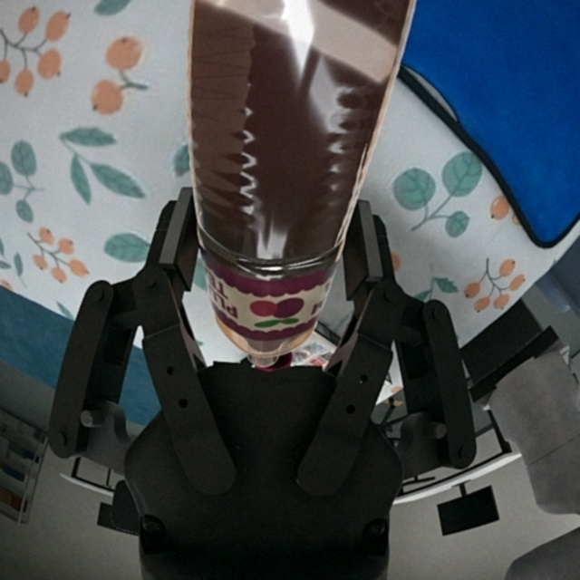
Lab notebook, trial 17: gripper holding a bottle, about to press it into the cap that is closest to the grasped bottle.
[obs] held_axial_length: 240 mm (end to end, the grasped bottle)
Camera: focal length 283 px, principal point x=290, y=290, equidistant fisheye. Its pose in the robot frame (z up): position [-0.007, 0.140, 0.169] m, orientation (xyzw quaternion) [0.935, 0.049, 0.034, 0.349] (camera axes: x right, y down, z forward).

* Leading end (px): x=263, y=351
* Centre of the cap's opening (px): x=273, y=355
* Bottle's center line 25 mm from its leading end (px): x=264, y=336
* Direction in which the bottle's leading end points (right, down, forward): [-0.11, 0.61, 0.78]
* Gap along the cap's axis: 9.4 mm
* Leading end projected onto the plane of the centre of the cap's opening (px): x=262, y=358
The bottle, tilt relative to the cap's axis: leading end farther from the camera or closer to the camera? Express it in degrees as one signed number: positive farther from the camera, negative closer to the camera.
+12.0
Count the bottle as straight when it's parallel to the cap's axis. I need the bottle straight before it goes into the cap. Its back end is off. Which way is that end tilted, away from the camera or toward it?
Toward the camera.
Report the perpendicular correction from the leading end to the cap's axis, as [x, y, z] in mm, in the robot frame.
[9.1, -0.1, -4.5]
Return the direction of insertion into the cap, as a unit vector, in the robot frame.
[0.00, -1.00, 0.01]
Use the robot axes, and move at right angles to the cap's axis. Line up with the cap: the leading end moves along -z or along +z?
-z
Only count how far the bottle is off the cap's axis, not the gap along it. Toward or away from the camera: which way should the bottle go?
Away from the camera
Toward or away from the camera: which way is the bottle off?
Toward the camera
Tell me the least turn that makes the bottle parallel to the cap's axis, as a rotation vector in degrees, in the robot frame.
[-12, 0, 0]
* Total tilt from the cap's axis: 12.0 degrees
